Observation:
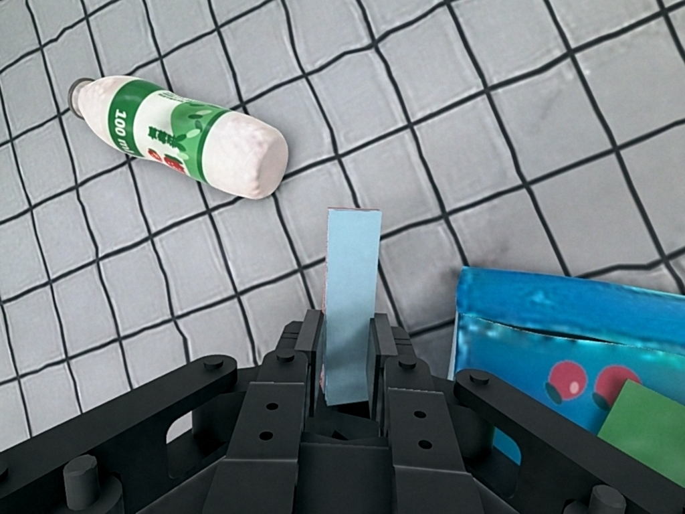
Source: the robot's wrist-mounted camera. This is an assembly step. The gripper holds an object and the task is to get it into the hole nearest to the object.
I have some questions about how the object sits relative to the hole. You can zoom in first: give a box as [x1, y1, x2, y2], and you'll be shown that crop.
[160, 220, 440, 500]
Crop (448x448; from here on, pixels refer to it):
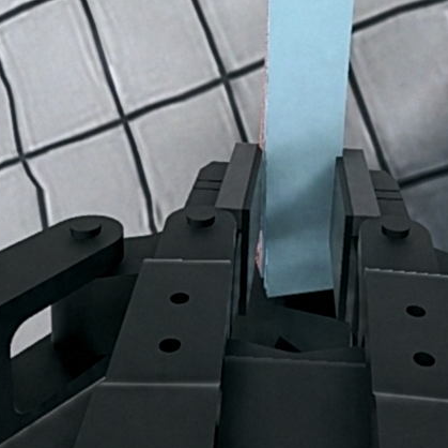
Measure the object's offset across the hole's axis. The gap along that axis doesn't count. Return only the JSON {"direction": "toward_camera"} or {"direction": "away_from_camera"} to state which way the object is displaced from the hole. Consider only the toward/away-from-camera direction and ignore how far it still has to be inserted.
{"direction": "away_from_camera"}
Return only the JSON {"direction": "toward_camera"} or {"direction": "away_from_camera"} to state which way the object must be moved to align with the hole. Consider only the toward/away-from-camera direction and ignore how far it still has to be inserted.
{"direction": "toward_camera"}
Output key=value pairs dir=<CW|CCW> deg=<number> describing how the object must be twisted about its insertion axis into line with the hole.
dir=CW deg=30
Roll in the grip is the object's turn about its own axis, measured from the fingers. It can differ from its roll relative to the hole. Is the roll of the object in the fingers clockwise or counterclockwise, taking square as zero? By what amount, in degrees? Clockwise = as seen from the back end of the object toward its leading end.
15° counterclockwise
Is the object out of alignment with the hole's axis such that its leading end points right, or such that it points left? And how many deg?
0°
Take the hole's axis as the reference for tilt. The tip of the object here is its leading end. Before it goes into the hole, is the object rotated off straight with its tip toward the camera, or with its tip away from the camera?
It's rotated with its tip away from the camera.
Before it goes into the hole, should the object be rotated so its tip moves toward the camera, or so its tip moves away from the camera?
It should be rotated so its tip moves toward the camera.
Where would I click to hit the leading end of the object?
(293, 270)
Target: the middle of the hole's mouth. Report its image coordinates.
(318, 294)
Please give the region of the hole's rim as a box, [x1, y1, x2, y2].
[270, 269, 362, 322]
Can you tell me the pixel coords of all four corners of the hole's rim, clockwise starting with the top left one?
(289, 269), (362, 285), (350, 322), (270, 303)
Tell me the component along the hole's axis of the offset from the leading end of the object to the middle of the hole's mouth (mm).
4
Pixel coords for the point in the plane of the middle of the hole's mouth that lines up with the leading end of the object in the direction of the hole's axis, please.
(292, 283)
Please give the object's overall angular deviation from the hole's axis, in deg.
12
